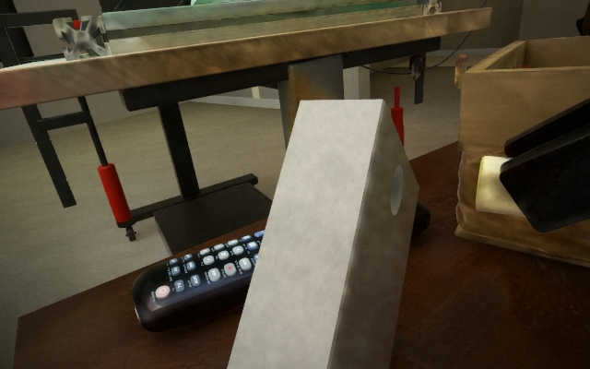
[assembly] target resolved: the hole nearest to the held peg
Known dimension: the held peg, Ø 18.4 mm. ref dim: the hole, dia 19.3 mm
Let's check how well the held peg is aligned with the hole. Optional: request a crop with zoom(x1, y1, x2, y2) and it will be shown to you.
zoom(370, 60, 550, 240)
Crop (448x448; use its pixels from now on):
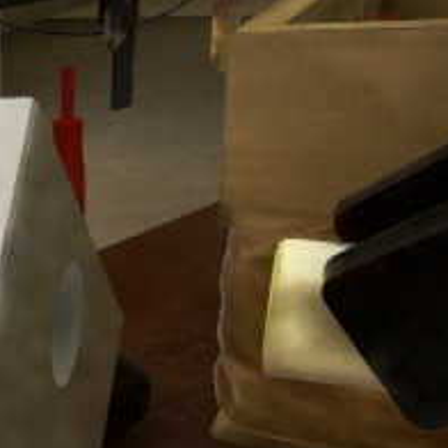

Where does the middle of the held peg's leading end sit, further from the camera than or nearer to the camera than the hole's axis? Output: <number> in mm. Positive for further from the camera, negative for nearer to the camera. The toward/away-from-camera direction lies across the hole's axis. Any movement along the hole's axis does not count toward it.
-3.9

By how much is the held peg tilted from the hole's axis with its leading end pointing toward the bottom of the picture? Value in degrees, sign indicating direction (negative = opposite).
-1

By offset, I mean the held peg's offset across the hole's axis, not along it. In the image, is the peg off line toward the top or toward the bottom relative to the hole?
Toward the top

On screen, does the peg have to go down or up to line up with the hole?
Down

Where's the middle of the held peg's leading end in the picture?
[268, 306]

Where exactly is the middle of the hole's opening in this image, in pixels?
[68, 324]

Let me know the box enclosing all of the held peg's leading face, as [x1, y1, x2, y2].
[259, 238, 277, 373]

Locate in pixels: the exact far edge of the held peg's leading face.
[269, 307]

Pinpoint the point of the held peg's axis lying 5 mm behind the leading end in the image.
[310, 310]

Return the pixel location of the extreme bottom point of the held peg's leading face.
[259, 373]

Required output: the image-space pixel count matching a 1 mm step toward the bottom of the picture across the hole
6.5

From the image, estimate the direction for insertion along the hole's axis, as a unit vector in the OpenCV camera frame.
[-0.87, -0.10, 0.48]

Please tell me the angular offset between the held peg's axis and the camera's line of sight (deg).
89°

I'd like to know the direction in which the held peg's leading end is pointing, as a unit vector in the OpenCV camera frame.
[-0.88, -0.12, 0.47]

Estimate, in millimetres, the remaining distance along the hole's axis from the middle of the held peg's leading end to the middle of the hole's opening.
27.3 mm

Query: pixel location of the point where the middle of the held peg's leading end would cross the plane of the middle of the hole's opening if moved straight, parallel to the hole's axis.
[66, 288]

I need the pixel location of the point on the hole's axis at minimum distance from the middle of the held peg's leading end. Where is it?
[265, 345]
